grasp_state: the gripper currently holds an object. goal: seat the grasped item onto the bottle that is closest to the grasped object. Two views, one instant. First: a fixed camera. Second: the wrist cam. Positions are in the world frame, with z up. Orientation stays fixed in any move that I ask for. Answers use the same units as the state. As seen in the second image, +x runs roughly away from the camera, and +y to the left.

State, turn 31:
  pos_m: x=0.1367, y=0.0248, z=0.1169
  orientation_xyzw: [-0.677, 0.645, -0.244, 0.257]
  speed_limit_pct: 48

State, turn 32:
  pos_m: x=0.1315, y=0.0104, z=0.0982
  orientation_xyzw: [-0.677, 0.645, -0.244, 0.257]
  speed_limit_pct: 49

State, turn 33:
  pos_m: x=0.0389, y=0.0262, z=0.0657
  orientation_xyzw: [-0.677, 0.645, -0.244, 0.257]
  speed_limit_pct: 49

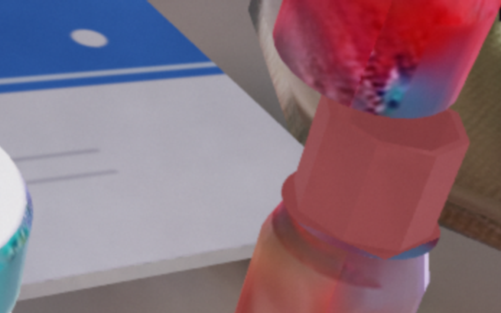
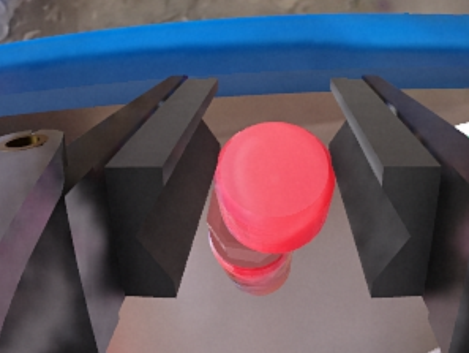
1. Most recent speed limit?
49%

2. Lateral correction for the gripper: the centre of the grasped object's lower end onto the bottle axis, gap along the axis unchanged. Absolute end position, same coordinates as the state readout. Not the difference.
x=0.0385, y=0.0339, z=0.0657

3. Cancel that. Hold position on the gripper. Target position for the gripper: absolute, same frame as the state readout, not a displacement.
x=0.0389, y=0.0262, z=0.0657
